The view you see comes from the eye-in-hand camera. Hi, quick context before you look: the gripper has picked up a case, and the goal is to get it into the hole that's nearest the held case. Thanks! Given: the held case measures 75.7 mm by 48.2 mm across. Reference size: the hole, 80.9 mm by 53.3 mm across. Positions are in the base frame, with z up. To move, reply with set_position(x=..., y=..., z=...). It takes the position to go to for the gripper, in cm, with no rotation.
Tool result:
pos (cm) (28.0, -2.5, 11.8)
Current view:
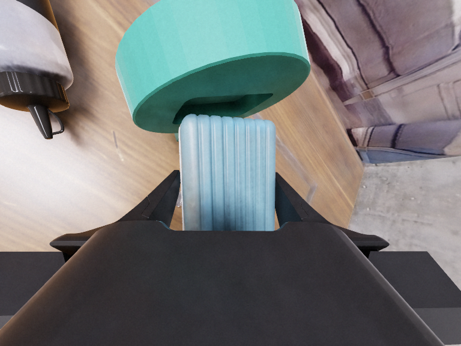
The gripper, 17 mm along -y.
set_position(x=28.0, y=-4.2, z=11.8)
